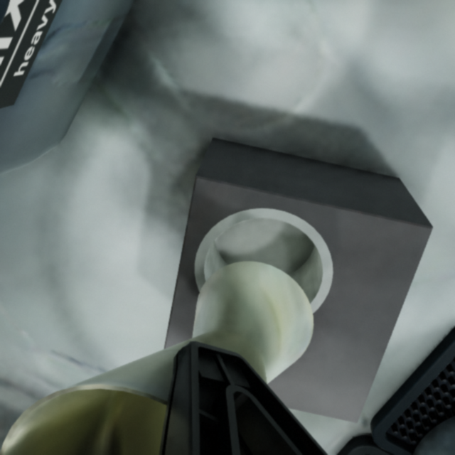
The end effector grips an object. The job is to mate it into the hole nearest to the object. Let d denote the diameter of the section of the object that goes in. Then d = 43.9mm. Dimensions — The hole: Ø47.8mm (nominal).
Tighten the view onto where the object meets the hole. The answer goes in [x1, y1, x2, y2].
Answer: [140, 130, 400, 390]
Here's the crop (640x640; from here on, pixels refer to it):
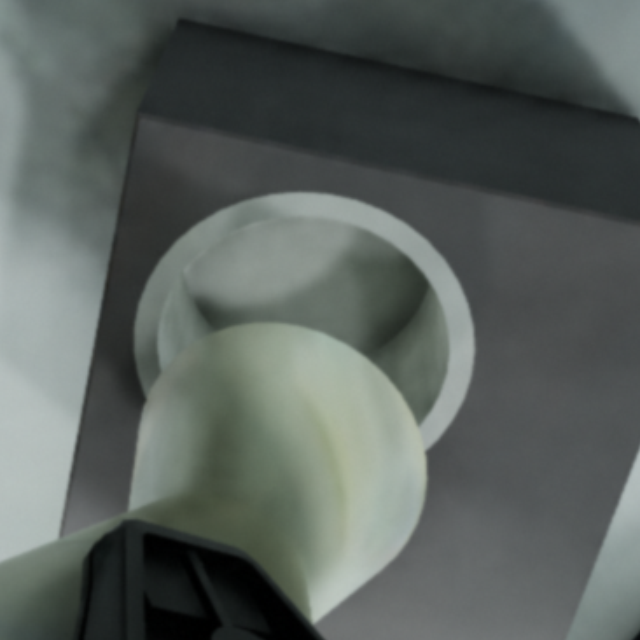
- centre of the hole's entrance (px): (302, 350)
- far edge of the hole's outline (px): (294, 474)
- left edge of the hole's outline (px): (157, 341)
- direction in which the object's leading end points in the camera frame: [0.28, -0.26, 0.93]
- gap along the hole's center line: 25.4 mm
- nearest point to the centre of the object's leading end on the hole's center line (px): (298, 431)
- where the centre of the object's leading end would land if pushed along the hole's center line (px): (284, 379)
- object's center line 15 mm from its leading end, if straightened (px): (274, 522)

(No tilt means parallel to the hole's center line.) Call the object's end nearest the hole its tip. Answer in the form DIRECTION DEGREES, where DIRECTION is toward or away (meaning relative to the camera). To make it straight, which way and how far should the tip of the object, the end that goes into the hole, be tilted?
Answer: toward 7

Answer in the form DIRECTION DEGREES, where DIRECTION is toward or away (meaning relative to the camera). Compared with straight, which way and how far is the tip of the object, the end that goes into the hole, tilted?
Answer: away 7

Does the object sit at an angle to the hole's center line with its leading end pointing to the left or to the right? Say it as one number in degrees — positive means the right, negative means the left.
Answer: +12

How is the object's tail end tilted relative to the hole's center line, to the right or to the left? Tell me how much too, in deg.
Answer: left, 12°

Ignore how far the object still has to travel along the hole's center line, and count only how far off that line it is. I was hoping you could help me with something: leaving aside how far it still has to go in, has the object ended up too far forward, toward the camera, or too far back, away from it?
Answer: back

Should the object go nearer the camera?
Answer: Yes
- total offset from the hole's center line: 6.2 mm
